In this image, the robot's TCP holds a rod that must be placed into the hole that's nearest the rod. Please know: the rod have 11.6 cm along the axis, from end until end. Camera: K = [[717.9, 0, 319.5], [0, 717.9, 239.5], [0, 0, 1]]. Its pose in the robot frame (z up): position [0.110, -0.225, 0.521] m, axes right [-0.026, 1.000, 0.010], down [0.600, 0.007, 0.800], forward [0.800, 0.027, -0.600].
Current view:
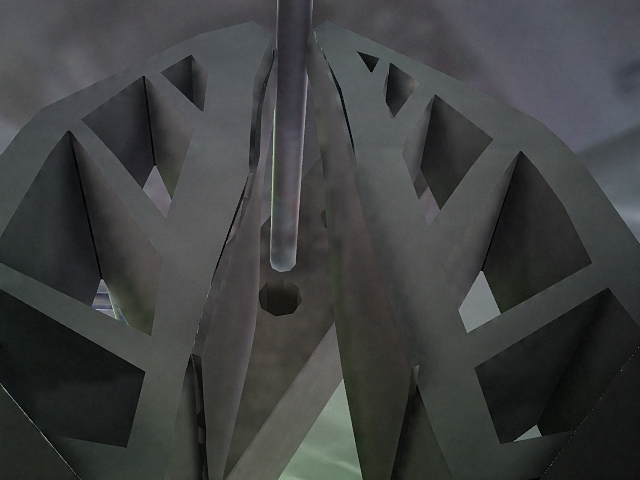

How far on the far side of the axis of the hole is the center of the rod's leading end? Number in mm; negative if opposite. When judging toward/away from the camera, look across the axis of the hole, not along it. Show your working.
Leading end at [282, 262], hole at [279, 297]
Gap along the axis ≈ 1.3 mm
Pushed straight in, it lands at [282, 266]
Its miss has a component of 31.0 px further from the camera
Scale that way ≈ 4.54 px/mm
Offset = 31.0 / 4.54 = 6.8 mm
Answer: 6.8

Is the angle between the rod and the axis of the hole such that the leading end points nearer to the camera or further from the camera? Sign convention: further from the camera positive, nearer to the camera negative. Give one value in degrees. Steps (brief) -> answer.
If it were straight, the rod would be seen about 35° from end-on
It's seen about 42° from end-on
Its rear end leans 42 - 35 = 7° further from the camera, so its leading end points nearer to the camera
Answer: -7

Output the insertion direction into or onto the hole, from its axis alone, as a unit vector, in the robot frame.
[1.00, -0.04, 0.00]

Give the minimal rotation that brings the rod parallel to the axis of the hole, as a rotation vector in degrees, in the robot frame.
[0, 7, 0]

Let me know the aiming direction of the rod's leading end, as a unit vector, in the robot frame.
[0.99, -0.04, 0.12]
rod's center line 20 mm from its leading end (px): [286, 182]
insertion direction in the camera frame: [-0.07, 0.60, 0.80]
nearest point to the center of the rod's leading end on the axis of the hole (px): [280, 293]
